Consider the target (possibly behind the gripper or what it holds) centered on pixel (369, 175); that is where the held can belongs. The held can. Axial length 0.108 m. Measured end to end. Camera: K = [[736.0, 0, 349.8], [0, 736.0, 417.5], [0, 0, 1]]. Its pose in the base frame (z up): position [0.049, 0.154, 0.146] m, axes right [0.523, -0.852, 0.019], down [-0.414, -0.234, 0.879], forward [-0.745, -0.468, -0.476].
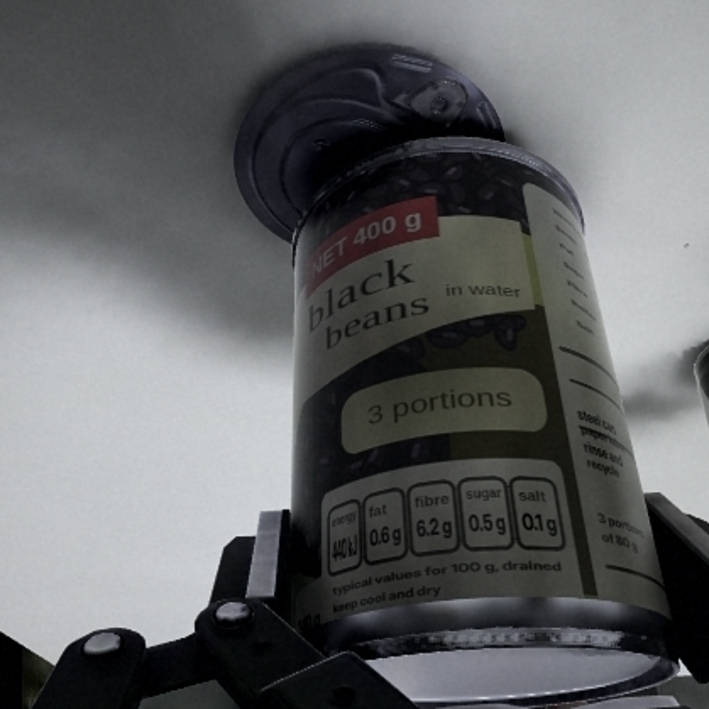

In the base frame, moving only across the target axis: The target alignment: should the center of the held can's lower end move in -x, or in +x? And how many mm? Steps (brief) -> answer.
Move right ≈ -15.2 mm, along [0.62, -0.79, 0.00]
Move away from the camera ≈ -17.2 mm, along [-0.79, -0.62, 0.00]
x: -15.2 × 0.62 + -17.2 × -0.79 = 4.2 mm
Final answer: +x, 4.2 mm
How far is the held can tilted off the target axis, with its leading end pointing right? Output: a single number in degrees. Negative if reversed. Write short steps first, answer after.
Leading end at [435, 251]
50 mm back along its center line: [452, 420]
If it were straight, that would be at [451, 420]
The difference has a component of 0.8 px right
At about 4.41 px/mm, that's 0.8 / 4.41 = 0.2 mm
Its rear end leans asin(0.2 / 50) = 0° that way
Final answer: 0
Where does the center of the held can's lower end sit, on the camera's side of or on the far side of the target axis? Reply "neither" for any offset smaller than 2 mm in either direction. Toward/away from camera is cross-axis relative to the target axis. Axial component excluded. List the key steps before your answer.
Leading end at [435, 251], target at [369, 175]
Gap along the axis ≈ 11.8 mm
Pushed straight on, it lands at [431, 217]
Its miss has a component of 48.7 px away from the camera
Scale that way ≈ 2.83 px/mm
Offset = 48.7 / 2.83 = 17.2 mm
Final answer: Far side
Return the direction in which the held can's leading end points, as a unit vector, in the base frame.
[-0.01, 0.00, -1.00]
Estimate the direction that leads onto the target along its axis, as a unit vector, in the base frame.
[0.00, 0.00, -1.00]
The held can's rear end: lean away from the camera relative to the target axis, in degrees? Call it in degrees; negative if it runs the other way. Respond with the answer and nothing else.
0
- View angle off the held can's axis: 49 degrees
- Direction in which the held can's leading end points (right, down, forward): [-0.02, -0.88, 0.48]
